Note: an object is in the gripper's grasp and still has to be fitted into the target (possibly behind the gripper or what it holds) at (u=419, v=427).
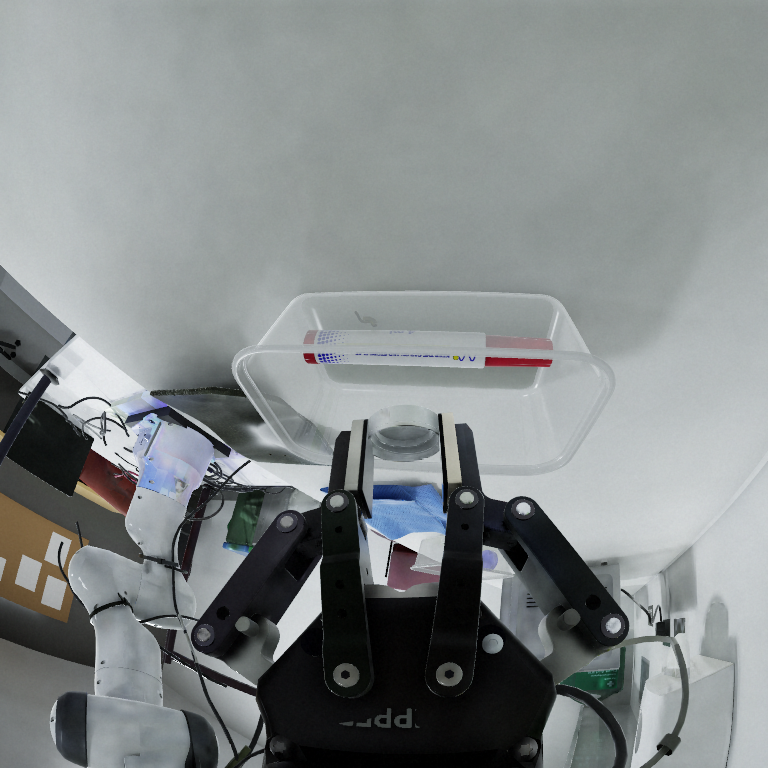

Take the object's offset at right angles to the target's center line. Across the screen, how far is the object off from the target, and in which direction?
7.2 mm to the left
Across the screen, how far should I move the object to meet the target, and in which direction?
7.2 mm to the right
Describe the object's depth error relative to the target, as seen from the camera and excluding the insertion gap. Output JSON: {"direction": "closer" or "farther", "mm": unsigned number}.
{"direction": "closer", "mm": 22.3}
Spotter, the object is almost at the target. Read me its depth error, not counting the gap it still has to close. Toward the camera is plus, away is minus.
+22.3 mm
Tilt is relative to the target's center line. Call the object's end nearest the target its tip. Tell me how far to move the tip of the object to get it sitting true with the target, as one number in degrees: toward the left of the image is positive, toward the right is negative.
-7°
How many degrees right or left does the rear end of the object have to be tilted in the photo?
7° left.
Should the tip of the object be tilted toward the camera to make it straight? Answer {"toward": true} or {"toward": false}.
{"toward": true}
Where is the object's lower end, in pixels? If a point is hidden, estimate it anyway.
(404, 424)
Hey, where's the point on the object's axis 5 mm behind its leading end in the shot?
(404, 435)
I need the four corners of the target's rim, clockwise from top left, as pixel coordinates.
(221, 353), (623, 363), (556, 475), (297, 460)
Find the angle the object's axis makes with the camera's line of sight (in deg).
59°
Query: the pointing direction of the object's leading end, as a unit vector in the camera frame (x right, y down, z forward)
[0.01, -0.79, 0.61]
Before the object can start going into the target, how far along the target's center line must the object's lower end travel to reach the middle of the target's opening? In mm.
12.0 mm
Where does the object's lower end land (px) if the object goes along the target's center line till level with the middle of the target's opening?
(406, 401)
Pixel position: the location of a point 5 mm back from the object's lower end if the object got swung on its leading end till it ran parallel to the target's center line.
(402, 435)
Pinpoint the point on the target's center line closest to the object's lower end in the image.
(417, 449)
